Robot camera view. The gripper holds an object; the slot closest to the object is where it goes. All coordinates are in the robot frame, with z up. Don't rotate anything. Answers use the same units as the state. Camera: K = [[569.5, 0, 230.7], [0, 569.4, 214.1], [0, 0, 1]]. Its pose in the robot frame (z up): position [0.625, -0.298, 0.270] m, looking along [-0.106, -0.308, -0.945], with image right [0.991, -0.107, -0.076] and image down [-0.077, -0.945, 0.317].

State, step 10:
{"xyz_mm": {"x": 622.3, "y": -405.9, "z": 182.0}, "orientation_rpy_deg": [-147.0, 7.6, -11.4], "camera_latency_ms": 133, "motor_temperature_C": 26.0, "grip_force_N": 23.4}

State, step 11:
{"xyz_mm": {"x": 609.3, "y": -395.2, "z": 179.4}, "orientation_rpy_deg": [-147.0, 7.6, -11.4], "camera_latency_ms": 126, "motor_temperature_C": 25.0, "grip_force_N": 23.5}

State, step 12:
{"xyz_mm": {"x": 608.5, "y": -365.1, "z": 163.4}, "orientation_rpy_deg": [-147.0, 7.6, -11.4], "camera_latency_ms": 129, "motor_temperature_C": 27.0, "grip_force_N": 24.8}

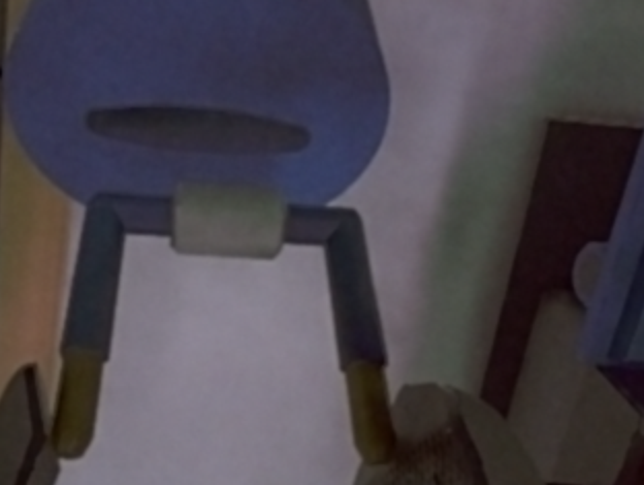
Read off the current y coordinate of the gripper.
-365.1
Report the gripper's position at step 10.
{"x": 622.3, "y": -405.9, "z": 182.0}
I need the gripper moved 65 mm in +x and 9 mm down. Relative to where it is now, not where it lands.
{"x": 65.0, "y": 0.0, "z": -9.0}
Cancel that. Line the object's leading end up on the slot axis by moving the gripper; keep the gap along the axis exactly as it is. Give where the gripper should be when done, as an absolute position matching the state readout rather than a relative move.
{"x": 597.7, "y": -374.1, "z": 157.4}
